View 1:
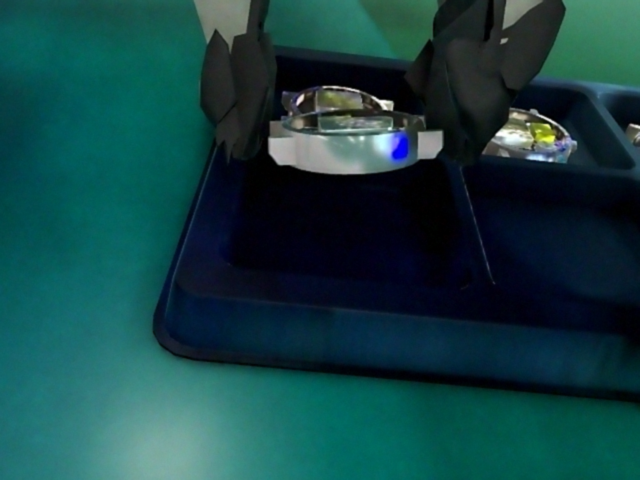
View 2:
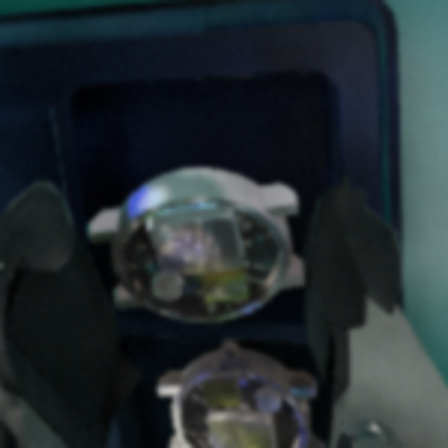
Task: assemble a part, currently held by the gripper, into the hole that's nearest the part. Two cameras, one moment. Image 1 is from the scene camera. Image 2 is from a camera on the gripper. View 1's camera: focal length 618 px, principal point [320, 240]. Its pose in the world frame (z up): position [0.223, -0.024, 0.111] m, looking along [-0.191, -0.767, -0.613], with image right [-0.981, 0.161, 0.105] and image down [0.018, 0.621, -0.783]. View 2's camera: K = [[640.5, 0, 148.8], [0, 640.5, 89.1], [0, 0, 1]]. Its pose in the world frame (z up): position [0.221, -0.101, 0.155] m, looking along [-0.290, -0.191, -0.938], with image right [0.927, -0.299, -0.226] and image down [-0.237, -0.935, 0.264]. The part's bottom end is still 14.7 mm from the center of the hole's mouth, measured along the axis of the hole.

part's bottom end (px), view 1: [352, 158]
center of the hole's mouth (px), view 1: [346, 202]
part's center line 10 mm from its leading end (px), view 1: [351, 120]
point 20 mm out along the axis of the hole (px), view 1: [357, 138]
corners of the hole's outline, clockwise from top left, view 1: [249, 135], [442, 156], [475, 290], [216, 264]
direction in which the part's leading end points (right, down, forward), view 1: [0.03, 0.93, 0.36]
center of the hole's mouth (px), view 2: [207, 206]
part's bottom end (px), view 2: [199, 230]
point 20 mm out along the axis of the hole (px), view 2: [193, 248]
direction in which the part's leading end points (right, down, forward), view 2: [0.05, -0.52, 0.86]
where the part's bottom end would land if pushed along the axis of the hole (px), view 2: [209, 201]
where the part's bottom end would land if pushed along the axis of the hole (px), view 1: [344, 205]

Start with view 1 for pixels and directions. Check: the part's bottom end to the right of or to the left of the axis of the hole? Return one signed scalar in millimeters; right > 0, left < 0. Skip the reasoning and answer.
0

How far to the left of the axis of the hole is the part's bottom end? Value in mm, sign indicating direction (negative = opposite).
0

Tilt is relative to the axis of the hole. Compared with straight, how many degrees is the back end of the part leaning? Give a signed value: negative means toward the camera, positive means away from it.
+16°

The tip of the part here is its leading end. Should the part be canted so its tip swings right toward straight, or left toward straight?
Left

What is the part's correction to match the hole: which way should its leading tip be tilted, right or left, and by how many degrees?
Left, 9 degrees

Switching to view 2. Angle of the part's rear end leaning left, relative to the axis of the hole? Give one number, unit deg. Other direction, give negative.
-14

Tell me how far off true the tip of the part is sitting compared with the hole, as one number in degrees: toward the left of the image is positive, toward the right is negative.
14°
